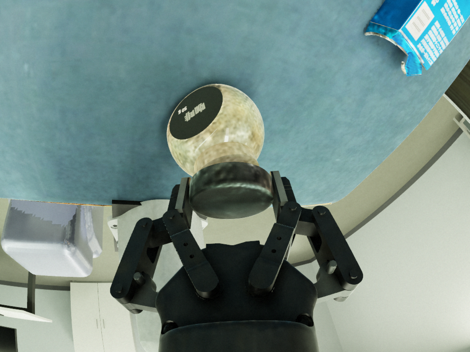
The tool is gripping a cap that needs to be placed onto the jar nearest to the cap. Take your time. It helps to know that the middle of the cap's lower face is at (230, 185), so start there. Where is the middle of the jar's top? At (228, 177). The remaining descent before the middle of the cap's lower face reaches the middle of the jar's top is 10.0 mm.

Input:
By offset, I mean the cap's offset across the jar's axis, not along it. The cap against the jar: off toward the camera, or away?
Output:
toward the camera
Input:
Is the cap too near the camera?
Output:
Yes
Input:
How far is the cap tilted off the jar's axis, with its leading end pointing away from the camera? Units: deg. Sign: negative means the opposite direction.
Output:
-3
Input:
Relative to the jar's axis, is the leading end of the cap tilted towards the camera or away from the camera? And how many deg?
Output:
towards, 3°
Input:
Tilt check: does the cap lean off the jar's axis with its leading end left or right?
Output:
right
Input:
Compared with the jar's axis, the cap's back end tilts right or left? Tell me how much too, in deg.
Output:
left, 11°
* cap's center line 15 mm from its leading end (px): (231, 202)
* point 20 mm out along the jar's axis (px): (234, 197)
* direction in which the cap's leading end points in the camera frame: [-0.06, -0.85, 0.53]
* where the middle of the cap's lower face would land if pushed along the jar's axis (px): (227, 175)
